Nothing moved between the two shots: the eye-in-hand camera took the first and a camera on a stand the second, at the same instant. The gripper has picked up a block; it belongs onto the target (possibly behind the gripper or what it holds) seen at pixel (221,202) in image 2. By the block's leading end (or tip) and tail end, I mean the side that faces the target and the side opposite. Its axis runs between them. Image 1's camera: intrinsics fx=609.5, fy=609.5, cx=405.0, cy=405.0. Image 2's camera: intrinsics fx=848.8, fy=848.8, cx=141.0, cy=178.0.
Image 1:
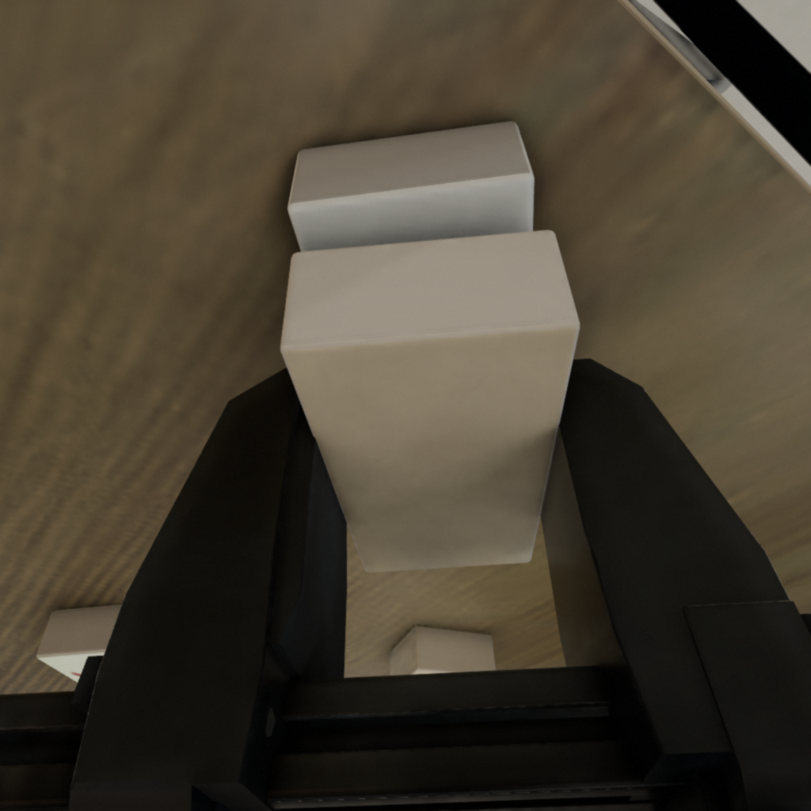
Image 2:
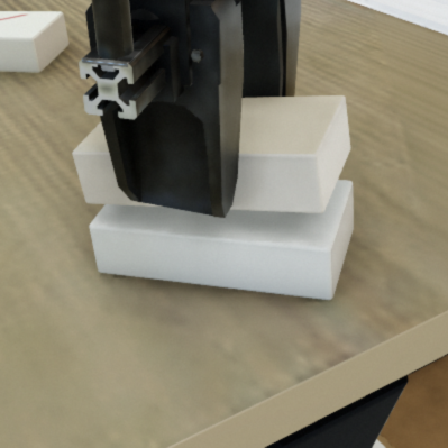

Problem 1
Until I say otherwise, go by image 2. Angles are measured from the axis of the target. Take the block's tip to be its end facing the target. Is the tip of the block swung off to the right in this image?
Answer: Yes.
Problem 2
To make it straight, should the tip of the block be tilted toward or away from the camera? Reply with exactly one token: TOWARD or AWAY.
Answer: AWAY
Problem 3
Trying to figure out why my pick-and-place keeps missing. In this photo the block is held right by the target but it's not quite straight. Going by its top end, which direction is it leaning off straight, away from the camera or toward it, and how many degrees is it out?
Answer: Away from the camera, 2°
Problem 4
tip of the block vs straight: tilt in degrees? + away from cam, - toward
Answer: -2°
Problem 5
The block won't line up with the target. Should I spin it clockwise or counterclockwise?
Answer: Spin it 3° counterclockwise.
